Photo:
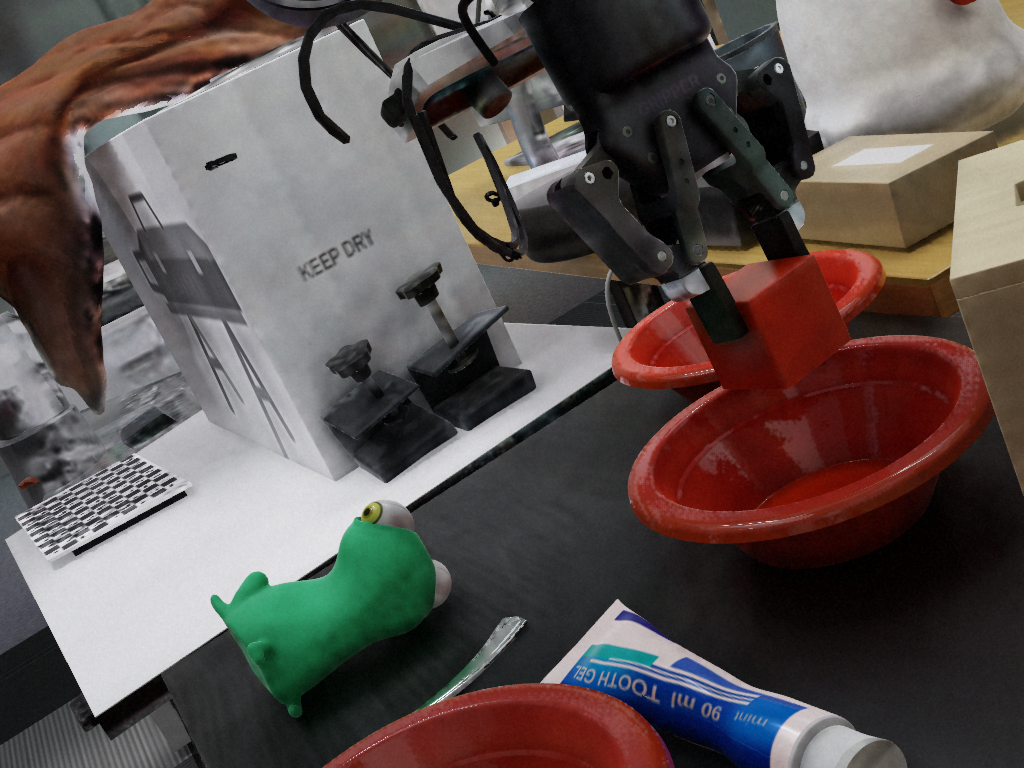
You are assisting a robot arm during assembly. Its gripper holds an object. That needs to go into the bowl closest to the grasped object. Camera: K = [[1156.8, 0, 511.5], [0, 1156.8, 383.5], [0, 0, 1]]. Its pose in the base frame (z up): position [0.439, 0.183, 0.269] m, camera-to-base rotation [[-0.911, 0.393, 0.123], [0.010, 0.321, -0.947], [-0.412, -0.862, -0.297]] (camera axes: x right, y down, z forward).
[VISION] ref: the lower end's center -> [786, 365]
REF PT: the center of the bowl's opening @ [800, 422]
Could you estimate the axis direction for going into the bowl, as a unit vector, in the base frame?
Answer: [0.00, 0.00, -1.00]
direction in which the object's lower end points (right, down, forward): [0.45, 0.86, 0.24]

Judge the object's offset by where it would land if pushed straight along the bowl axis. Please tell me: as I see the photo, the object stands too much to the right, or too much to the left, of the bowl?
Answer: Too much to the right

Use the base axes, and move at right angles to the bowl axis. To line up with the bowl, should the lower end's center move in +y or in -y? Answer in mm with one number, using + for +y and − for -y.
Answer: +18.3

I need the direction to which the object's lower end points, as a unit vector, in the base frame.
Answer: [-0.05, 0.05, -1.00]
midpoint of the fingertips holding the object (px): [769, 316]

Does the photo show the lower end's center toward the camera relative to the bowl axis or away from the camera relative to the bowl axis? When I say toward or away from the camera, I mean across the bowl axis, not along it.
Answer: away
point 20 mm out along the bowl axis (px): [785, 385]

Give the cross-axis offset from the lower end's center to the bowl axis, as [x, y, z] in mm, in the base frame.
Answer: [5.6, 18.3, 0.0]

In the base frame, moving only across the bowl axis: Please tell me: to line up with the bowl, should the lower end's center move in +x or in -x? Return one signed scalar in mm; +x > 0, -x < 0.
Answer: +5.6
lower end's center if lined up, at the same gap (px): [784, 382]
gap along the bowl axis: 21.9 mm
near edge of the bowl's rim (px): [827, 493]

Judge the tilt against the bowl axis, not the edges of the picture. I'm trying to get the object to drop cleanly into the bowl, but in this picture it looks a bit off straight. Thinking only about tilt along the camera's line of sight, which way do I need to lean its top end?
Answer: Toward the camera
